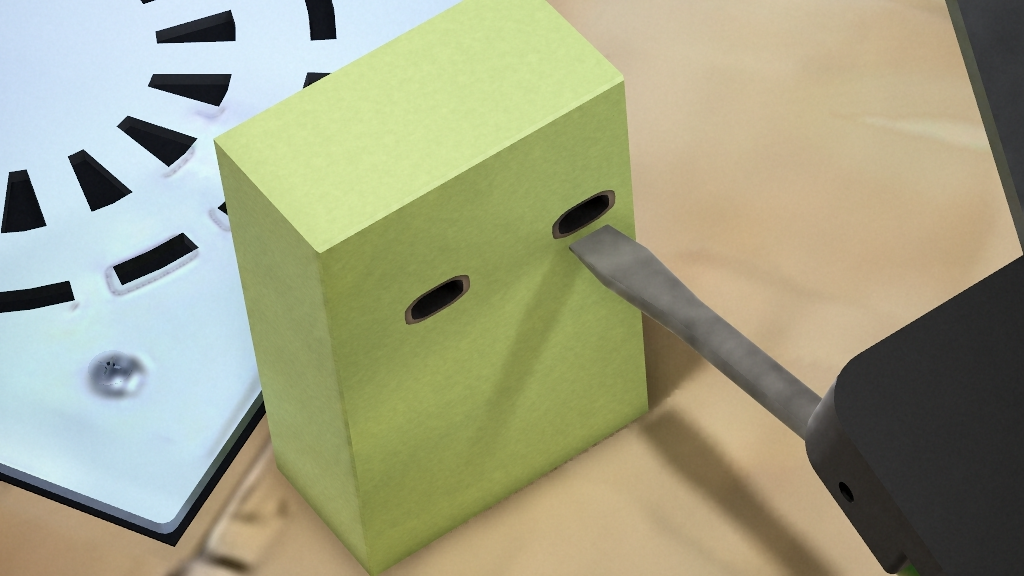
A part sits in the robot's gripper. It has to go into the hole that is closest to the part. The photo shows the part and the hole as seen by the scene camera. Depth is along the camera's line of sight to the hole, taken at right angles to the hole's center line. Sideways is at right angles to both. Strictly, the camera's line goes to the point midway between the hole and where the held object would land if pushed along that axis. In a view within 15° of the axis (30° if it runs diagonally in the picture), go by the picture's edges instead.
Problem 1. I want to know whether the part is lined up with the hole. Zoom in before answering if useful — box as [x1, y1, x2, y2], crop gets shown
[510, 110, 740, 340]
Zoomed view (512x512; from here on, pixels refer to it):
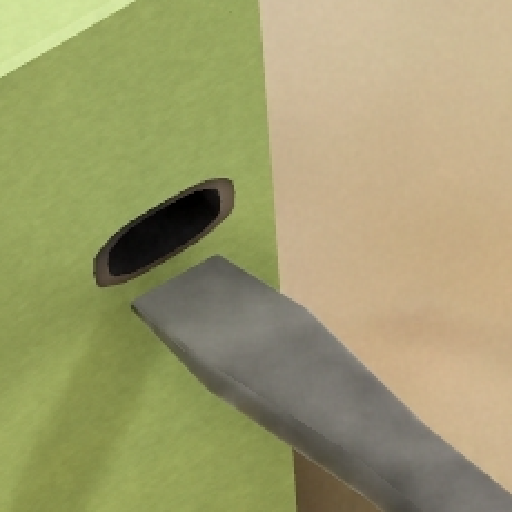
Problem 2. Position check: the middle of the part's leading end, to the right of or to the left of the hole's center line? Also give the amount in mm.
1.8 mm left
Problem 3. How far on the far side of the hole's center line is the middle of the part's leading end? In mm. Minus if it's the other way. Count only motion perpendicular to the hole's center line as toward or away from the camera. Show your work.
Leading end at [175, 282], hole at [164, 231]
Gap along the axis ≈ 2.3 mm
Pushed straight in, it lands at [154, 261]
Its miss has a component of 14.4 px to the far side
Scale that way ≈ 8.44 px/mm
Offset = 14.4 / 8.44 = 1.7 mm
So: 1.7
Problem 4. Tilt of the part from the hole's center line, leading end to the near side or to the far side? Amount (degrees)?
12° to the far side
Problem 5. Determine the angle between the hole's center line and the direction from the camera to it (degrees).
56
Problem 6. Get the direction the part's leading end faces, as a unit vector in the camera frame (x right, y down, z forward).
[-0.53, -0.45, 0.71]
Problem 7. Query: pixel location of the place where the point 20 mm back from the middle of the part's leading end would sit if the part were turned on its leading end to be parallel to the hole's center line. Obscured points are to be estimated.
[355, 464]
